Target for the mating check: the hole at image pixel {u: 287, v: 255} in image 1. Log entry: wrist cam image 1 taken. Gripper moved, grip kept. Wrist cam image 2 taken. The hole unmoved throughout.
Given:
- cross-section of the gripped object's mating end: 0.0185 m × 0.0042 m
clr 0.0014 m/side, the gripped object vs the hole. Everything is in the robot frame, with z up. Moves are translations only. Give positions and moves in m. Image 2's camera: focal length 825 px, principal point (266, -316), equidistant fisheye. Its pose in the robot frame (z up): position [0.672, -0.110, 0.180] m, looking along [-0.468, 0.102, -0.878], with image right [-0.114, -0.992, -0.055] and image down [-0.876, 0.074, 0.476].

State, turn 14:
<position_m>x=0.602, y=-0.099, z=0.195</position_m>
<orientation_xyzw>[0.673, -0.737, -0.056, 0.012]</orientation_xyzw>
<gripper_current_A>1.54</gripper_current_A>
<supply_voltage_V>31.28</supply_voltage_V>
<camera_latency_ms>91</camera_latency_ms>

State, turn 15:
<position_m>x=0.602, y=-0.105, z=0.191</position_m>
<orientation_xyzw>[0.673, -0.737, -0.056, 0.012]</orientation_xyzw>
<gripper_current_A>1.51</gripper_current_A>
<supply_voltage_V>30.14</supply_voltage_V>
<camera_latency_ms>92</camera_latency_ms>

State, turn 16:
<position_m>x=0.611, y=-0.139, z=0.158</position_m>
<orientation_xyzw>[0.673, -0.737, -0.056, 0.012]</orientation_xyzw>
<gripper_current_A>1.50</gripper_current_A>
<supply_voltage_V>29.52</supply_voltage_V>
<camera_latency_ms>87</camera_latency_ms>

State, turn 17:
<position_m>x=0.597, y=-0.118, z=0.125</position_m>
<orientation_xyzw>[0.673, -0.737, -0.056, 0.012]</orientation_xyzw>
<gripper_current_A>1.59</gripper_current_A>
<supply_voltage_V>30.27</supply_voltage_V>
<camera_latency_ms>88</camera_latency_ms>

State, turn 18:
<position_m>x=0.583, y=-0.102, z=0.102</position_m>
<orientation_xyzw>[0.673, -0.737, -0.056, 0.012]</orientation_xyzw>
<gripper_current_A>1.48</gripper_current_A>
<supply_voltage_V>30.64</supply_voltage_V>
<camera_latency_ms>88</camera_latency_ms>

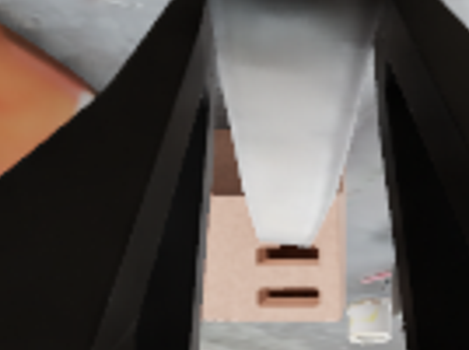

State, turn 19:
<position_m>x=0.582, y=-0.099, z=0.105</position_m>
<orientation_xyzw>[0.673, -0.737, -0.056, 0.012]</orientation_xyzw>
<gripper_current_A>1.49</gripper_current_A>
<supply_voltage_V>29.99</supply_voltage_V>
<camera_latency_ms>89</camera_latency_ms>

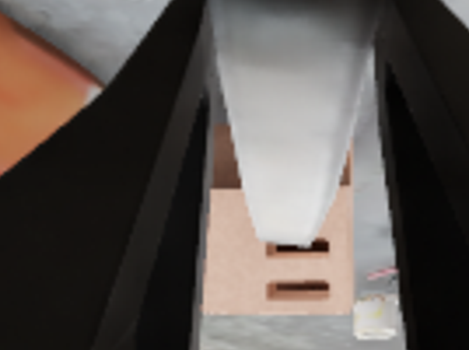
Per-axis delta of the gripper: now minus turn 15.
x=-0.020, y=0.006, z=-0.086
